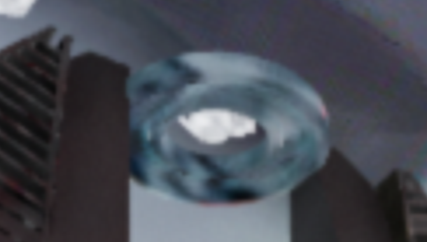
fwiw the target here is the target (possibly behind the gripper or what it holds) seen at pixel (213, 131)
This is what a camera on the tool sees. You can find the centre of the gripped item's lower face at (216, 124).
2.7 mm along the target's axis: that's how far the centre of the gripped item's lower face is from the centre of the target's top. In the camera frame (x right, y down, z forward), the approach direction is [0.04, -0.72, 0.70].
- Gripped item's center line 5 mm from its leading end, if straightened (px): (216, 144)
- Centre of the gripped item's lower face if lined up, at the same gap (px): (212, 141)
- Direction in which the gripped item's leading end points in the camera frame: [0.04, -0.72, 0.69]
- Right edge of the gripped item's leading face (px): (326, 128)
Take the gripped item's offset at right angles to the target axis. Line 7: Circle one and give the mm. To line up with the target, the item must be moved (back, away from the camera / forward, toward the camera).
Back, away from the camera, 6.0 mm
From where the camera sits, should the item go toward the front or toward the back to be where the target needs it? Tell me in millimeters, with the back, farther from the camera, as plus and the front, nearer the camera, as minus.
+6.0 mm
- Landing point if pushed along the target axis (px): (216, 115)
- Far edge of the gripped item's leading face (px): (214, 185)
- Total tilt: 0.5 deg
